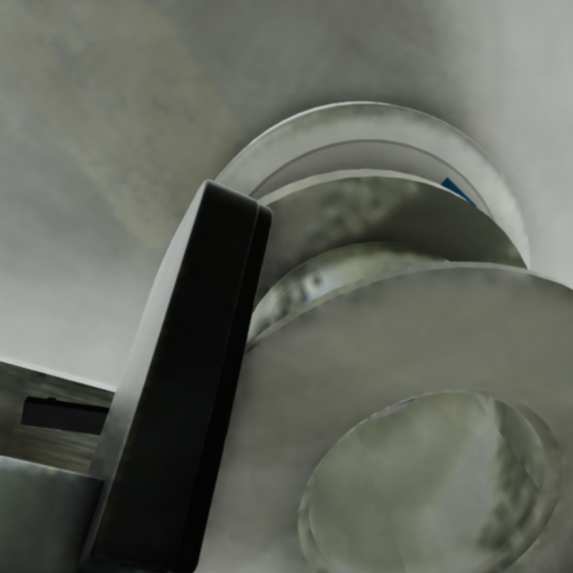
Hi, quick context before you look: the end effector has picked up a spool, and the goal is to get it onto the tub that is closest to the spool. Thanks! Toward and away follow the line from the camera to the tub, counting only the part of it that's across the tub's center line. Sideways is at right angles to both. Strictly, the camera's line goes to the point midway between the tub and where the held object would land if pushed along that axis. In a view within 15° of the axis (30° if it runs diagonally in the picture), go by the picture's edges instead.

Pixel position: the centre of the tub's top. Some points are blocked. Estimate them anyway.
(366, 295)
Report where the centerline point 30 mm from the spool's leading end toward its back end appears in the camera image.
(426, 470)
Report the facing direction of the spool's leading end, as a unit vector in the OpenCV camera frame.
[-0.29, -0.41, 0.87]
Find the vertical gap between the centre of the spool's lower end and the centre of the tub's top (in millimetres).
20.5 mm
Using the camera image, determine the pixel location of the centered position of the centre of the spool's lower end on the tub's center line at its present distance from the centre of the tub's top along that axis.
(391, 332)
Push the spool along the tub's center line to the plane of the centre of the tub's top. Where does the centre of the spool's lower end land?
(343, 307)
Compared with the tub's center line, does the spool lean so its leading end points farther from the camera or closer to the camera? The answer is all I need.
Closer
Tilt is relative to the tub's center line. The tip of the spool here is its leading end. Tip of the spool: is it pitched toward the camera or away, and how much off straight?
Toward, 7°
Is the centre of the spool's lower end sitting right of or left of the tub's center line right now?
Left
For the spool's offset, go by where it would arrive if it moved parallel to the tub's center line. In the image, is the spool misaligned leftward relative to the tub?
Yes
